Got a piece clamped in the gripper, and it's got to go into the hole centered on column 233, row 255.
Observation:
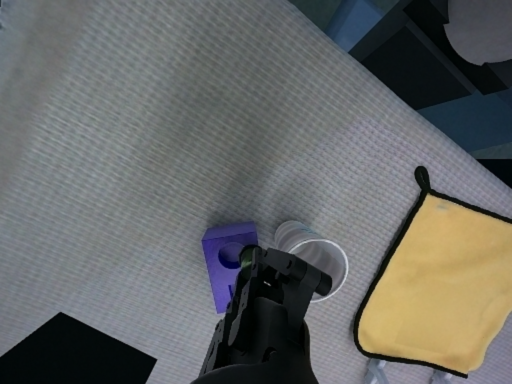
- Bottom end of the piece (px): (252, 257)
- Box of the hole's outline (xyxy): [218, 242, 247, 269]
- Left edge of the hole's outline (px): (218, 256)
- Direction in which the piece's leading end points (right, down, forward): [-0.01, -0.16, 0.99]
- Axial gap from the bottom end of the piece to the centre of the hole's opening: 10 mm
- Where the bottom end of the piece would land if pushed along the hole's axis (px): (251, 253)

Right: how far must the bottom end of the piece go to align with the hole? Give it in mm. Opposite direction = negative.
-23

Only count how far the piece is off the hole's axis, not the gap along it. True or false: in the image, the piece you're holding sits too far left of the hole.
False
